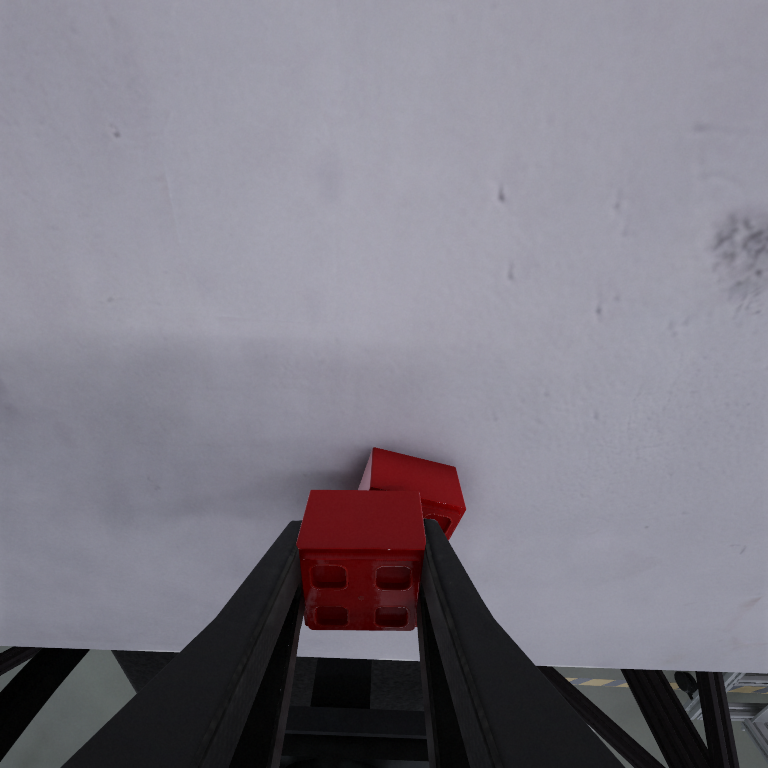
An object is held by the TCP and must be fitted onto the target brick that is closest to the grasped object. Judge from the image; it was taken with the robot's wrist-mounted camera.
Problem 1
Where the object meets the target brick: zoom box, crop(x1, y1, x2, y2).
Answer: crop(250, 420, 550, 720)
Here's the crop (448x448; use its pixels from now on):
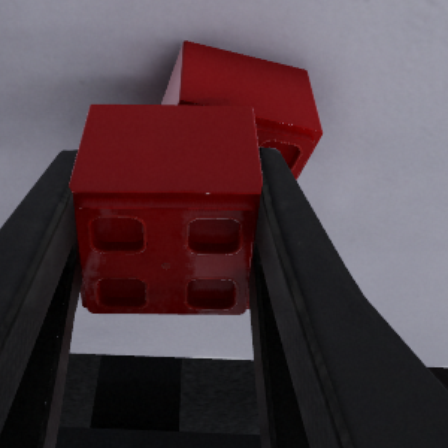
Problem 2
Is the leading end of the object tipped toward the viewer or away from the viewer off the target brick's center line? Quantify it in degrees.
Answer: 1 degree away
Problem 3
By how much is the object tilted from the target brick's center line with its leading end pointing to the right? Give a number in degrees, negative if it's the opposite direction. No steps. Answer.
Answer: -1
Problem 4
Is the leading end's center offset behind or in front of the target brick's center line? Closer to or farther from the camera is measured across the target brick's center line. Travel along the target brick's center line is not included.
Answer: In front
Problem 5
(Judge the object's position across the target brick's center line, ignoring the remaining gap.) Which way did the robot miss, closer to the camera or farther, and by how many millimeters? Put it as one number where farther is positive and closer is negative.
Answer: -7 mm
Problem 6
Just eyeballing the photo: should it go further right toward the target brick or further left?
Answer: It should go further right.
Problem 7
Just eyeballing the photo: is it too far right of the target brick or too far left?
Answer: It's too far left.
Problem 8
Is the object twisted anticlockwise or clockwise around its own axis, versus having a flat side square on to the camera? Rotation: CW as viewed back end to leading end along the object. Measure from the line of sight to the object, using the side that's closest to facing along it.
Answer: Anticlockwise
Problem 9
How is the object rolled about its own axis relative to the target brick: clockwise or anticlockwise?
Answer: Anticlockwise
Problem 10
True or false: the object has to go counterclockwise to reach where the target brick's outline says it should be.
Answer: False.
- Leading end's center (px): [171, 162]
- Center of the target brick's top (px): [230, 173]
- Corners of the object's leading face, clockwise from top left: [89, 103], [253, 105], [244, 214], [99, 213]
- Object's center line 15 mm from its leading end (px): [167, 232]
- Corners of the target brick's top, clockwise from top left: [183, 112], [318, 142], [270, 227], [149, 202]
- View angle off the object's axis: 49 degrees
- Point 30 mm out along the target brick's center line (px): [237, 331]
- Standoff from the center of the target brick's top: 3 mm
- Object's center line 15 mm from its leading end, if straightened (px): [166, 233]
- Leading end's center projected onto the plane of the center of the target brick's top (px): [172, 150]
